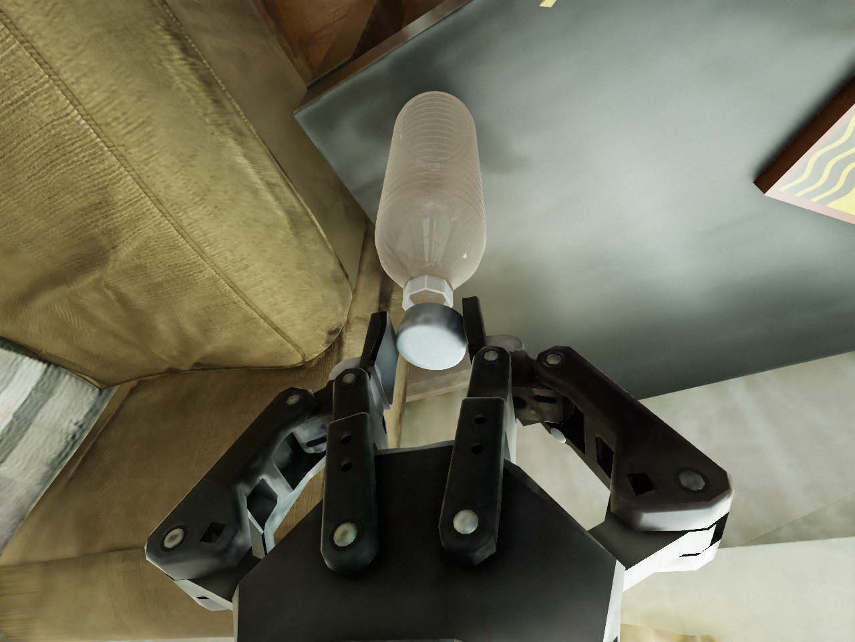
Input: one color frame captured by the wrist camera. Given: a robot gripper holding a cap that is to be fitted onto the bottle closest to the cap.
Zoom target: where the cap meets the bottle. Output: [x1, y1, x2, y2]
[390, 230, 520, 360]
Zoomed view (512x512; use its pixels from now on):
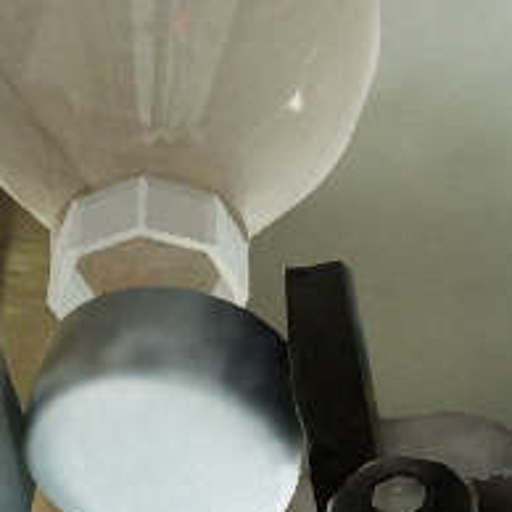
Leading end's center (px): (175, 383)
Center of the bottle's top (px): (147, 300)
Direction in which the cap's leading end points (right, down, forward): [0.19, -0.70, 0.69]

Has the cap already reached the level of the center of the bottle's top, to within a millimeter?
No
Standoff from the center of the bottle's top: 0.020 m
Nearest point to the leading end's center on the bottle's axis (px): (143, 424)
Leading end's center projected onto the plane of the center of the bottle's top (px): (177, 258)

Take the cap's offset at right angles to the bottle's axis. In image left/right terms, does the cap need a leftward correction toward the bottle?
Yes

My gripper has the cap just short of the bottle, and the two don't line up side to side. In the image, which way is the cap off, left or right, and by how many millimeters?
Right, 3 mm

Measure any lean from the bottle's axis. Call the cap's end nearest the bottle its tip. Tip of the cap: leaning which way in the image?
Right

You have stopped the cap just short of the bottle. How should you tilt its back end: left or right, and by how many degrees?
Right, 10°

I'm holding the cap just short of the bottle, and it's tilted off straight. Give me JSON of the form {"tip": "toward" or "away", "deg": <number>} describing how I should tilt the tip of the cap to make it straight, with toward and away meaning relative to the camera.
{"tip": "toward", "deg": 2}

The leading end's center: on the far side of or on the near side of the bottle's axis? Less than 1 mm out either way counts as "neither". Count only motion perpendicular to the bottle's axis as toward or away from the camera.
Near side

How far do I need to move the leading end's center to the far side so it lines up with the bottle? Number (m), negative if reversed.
0.007
